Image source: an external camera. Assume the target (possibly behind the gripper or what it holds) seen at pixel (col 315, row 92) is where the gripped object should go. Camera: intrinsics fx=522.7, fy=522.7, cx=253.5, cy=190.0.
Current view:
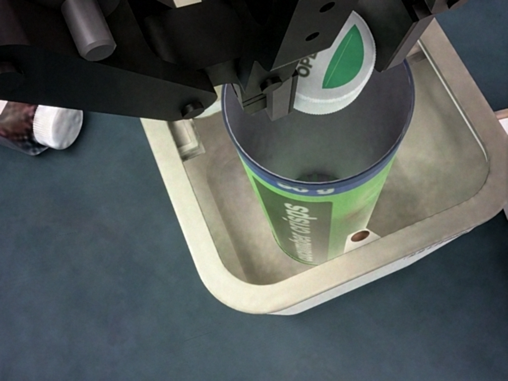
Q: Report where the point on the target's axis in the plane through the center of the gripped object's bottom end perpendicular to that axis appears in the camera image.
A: (315, 65)
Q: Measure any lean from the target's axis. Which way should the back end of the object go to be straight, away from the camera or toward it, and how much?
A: Away from the camera, 11.5 degrees.
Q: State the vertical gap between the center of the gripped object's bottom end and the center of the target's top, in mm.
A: 18 mm
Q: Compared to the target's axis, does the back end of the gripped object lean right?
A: Yes
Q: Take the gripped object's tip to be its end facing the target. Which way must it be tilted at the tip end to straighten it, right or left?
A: right
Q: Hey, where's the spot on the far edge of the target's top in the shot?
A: (314, 8)
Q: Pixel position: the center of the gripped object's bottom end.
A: (318, 66)
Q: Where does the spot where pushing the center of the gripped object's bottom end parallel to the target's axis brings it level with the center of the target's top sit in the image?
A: (318, 92)
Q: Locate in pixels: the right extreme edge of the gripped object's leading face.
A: (367, 65)
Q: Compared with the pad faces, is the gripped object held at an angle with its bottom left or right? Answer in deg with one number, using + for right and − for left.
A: 0.2
